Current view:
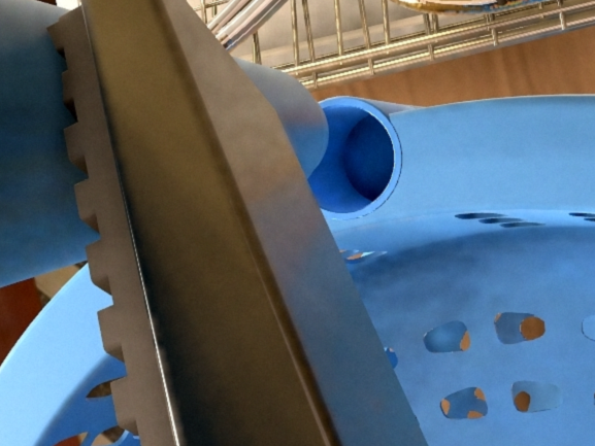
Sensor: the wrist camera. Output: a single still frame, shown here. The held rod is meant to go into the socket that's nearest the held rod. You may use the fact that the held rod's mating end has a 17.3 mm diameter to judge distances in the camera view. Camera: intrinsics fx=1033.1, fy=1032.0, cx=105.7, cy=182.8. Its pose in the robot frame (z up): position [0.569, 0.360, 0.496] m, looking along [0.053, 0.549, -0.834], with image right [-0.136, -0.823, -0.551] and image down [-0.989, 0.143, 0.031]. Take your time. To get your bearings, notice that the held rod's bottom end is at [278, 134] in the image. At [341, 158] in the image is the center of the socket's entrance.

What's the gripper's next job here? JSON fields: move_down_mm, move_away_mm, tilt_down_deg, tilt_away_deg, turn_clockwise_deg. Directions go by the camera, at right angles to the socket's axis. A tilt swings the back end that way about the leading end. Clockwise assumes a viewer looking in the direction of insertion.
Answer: {"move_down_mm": 4.4, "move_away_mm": -4.9, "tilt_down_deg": -1, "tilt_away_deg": 13, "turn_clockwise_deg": 0}

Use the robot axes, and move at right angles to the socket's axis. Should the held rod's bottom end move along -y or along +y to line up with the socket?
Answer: -y

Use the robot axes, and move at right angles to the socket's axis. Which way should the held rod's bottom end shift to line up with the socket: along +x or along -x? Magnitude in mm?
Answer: 5.1 mm -x

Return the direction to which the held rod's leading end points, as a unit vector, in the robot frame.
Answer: [0.05, 0.21, -0.98]

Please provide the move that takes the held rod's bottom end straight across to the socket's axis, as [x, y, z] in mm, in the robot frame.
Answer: [-5.1, -4.1, 0.0]
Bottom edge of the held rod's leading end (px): [278, 184]
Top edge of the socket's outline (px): [341, 105]
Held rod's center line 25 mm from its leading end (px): [245, 134]
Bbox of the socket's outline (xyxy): [291, 105, 393, 211]
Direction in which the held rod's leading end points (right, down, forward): [0.36, -0.05, 0.93]
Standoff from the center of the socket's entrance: 16.7 mm
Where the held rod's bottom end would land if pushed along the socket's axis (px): [315, 135]
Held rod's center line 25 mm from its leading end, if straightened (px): [211, 133]
